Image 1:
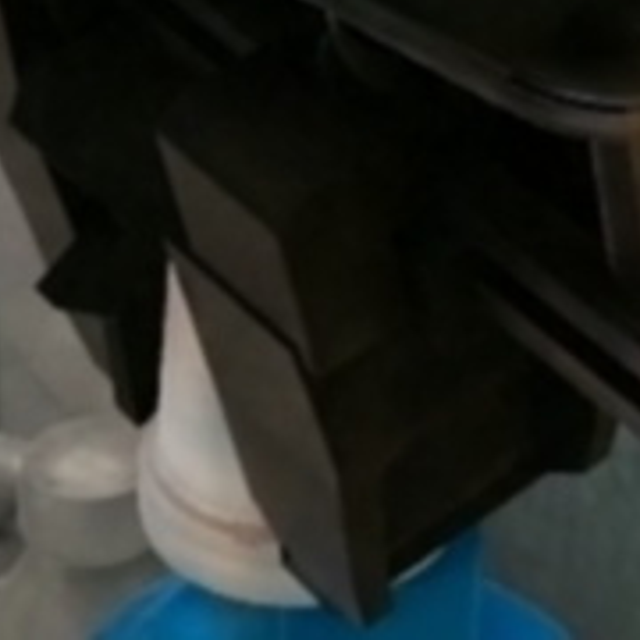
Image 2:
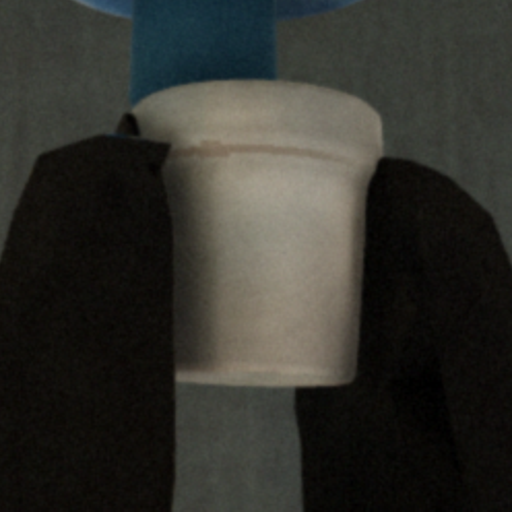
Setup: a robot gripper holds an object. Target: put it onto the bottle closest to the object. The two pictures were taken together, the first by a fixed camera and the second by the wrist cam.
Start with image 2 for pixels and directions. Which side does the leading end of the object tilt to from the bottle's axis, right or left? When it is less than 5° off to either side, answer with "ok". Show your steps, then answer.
Leading end at [255, 117]
20 mm back along its center line: [251, 331]
If it were straight, that would be at [254, 332]
The difference has a component of 3.6 px left
At about 10.91 px/mm, that's 3.6 / 10.91 = 0.3 mm
Its back end leans asin(0.3 / 20) = 1° that way, so its leading end points right
Final answer: ok

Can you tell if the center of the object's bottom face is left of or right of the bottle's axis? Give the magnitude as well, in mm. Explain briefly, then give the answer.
Leading end at [255, 117], bottle at [203, 106]
Gap along the axis ≈ 1.7 mm
Pushed straight on, it lands at [255, 100]
Its miss has a component of 51.7 px right
Scale that way ≈ 9.83 px/mm
Offset = 51.7 / 9.83 = 5.3 mm
Final answer: 5.3 mm right

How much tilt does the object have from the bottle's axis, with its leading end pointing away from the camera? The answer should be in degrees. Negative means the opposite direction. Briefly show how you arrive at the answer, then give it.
If it were straight, the object would be seen about 77° from end-on
It's seen about 73° from end-on
Its back end leans 77 - 73 = 4° towards the camera, so its leading end points away from the camera
Final answer: 4

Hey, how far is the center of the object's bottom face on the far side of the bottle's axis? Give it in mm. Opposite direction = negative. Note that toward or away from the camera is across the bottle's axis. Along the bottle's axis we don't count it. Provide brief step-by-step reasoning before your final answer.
Image 2: leading end at [255, 117], bottle at [203, 106]
Image 1: leading end at [305, 499], bottle at [381, 525]
Let g be the gap along the axis, d the offset away from image 2's camera, and s the offset to the right in image 2
s ≈ 5.3 mm
In image 2 it looks 1.0 mm out along the axis: 0.97 g + 0.23 d - 0.01 s = 1.0
In image 1 it looks -5.9 mm across the axis (right is positive): 0.6 d - 0.8 s = -5.9
Solving: g = 1.7 mm, d = -2.8 mm
Final answer: -2.8
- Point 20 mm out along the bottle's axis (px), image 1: [389, 307]
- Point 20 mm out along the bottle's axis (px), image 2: [198, 313]
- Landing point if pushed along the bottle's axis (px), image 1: [305, 517]
